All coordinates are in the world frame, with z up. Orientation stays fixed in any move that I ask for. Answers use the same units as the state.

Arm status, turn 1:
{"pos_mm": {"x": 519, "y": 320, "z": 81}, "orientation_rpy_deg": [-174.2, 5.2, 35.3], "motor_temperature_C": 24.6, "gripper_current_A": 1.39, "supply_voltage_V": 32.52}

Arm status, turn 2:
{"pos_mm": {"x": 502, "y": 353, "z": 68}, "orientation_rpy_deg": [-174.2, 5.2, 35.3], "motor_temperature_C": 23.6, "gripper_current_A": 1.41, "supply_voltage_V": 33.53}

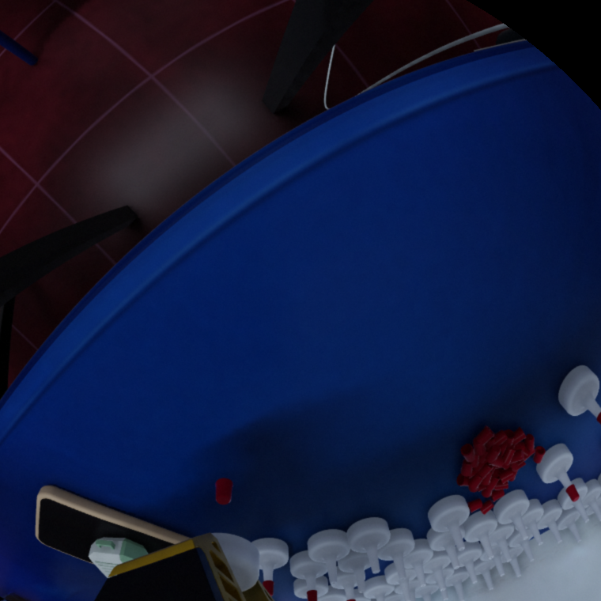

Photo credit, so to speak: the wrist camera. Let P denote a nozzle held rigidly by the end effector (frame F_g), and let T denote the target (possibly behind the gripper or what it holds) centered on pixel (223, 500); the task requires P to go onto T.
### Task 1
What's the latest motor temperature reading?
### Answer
23.6 C

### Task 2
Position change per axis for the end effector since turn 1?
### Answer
{"x": -17, "y": 33, "z": -13}
